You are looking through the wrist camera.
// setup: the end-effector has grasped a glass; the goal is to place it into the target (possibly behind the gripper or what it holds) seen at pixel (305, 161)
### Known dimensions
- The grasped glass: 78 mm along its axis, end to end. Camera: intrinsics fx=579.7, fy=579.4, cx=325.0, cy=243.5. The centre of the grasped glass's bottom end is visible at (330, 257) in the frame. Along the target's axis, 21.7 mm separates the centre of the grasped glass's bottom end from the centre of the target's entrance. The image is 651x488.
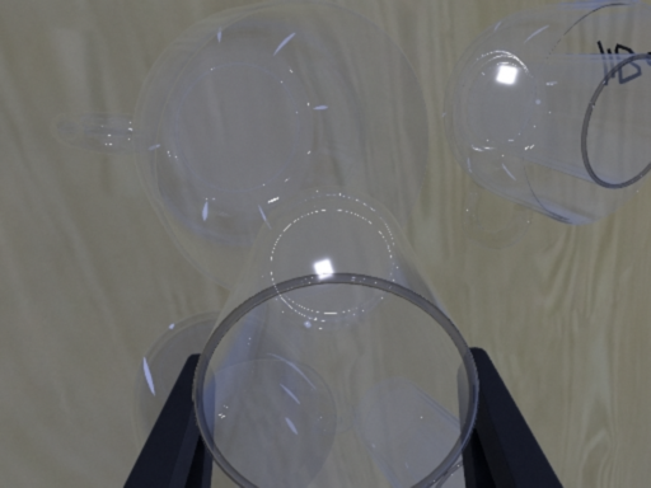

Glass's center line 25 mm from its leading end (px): (331, 290)
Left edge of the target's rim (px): (156, 177)
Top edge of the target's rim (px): (303, 3)
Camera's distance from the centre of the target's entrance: 19.4 cm
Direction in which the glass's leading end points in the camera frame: [0.00, -0.34, 0.94]
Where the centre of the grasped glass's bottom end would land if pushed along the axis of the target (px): (302, 235)
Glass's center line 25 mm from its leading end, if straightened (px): (370, 287)
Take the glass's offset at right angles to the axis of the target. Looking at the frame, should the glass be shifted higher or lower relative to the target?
Higher
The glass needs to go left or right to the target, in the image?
Right
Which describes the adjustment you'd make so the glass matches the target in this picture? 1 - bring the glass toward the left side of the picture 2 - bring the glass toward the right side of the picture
2
